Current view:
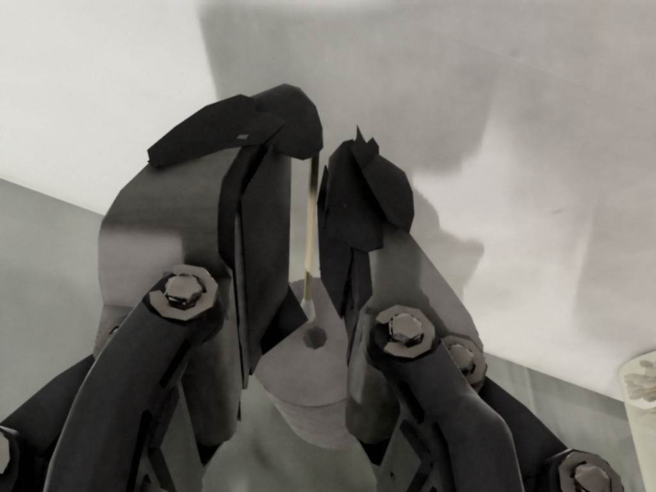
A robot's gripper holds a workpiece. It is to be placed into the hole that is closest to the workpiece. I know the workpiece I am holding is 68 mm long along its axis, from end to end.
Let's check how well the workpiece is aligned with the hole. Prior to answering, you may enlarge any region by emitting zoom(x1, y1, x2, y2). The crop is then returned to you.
zoom(230, 240, 350, 360)
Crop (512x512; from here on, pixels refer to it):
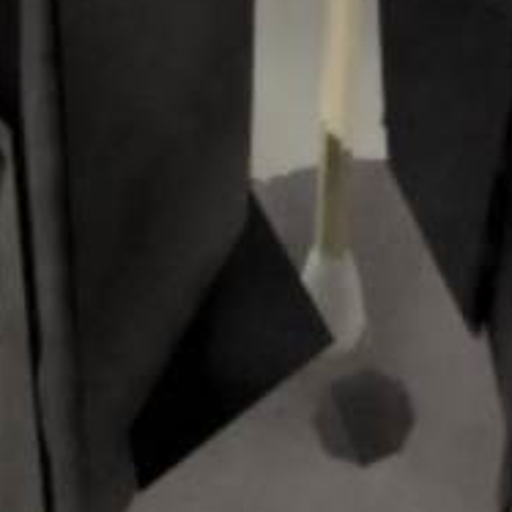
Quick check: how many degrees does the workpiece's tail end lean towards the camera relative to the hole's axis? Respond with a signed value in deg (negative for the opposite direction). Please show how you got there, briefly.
Leading end at [325, 367]
30 mm back along its center line: [341, 66]
If it were straight, that would be at [246, 161]
The difference has a component of 64.9 px further from the camera
At about 15.05 px/mm, that's 64.9 / 15.05 = 4.3 mm
Its tail end leans asin(4.3 / 30) = 8° that way, so its leading end points nearer to the camera
Final answer: -8
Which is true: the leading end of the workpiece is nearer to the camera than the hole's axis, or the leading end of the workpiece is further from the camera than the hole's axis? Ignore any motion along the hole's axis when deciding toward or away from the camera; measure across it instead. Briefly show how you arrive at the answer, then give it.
Leading end at [325, 367], hole at [364, 417]
Gap along the axis ≈ 1.3 mm
Pushed straight in, it lands at [328, 374]
Its miss has a component of 53.3 px further from the camera
Scale that way ≈ 13.8 px/mm
Offset = 53.3 / 13.8 = 3.9 mm
Final answer: further
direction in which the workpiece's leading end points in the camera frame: [-0.06, 0.68, 0.73]
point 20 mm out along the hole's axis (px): [318, 292]
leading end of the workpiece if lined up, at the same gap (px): [361, 410]
